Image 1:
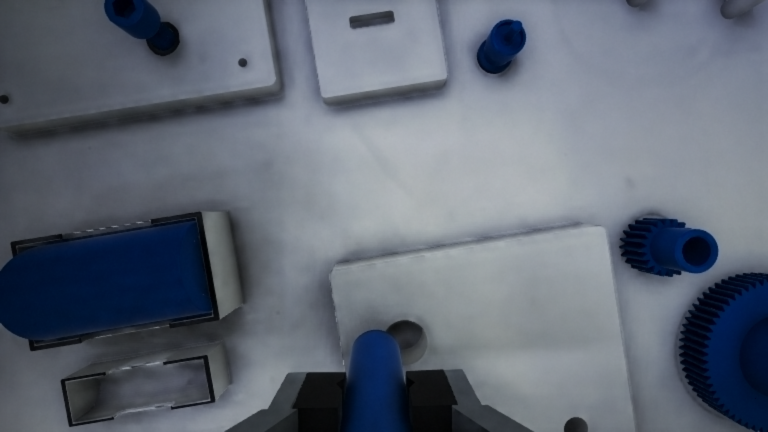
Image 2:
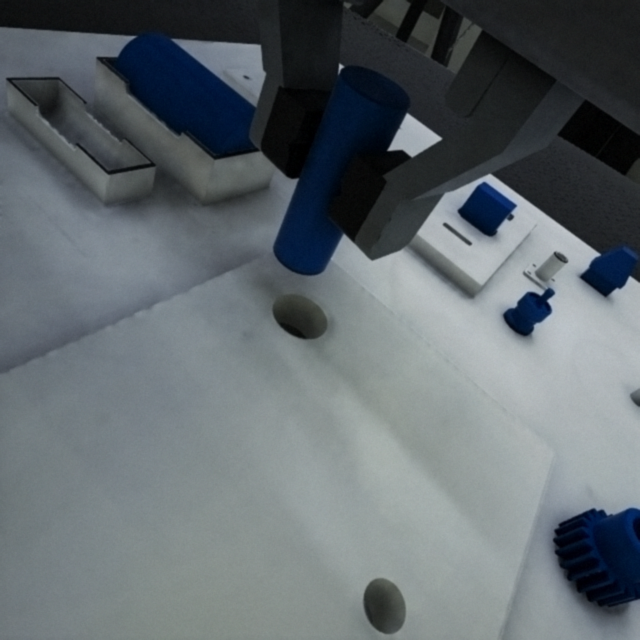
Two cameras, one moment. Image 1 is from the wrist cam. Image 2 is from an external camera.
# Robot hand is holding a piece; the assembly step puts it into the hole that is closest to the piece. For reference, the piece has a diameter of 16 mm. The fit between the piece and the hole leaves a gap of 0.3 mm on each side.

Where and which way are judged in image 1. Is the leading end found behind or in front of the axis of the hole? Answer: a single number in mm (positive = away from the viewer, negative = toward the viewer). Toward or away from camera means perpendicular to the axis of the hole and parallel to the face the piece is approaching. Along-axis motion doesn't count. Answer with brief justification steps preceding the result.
Image 1: leading end at x=375, y=352, hole at x=404, y=342
Image 2: leading end at x=300, y=255, hole at x=300, y=315
Let g be the gap along the axis, d the offset away from image 1's camera, and s the offset to the right in image 1
s ≈ -10.5 mm
In image 1 it looks 1.1 mm out along the axis: 0.4 g + 0.91 d + 0.1 s = 1.1
In image 2 it looks 14.6 mm out along the axis: 0.74 g - 0.62 d - 0.26 s = 14.6
Solving: g = 13.2 mm, d = -3.4 mm
=> -3.4
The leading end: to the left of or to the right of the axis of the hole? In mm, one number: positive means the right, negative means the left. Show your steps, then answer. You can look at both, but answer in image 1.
Leading end at x=375, y=352, hole at x=404, y=342
Gap along the axis ≈ 13.0 mm
Pushed straight in, it lands at x=375, y=336
Its miss has a component of 28.3 px to the left
Scale that way ≈ 2.69 px/mm
Offset = 28.3 / 2.69 = 10.5 mm
=> -10.5
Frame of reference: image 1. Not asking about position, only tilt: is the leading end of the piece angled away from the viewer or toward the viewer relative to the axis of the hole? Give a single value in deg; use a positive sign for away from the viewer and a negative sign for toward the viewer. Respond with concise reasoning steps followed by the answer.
If it were straight, the piece would be seen about 25° from end-on
It's seen about 28° from end-on
Its tail end leans 28 - 25 = 3° away from the viewer, so its leading end points toward the viewer
=> -3
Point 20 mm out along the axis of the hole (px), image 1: x=410, y=370
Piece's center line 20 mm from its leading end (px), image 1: x=375, y=391
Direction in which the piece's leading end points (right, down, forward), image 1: [-0.03, -0.08, 1.00]
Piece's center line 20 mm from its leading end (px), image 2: x=326, y=198
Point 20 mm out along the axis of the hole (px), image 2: x=328, y=265
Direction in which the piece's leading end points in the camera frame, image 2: [-0.35, 0.61, 0.71]
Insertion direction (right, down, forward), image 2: [-0.39, 0.64, 0.66]
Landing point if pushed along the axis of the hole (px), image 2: x=284, y=287
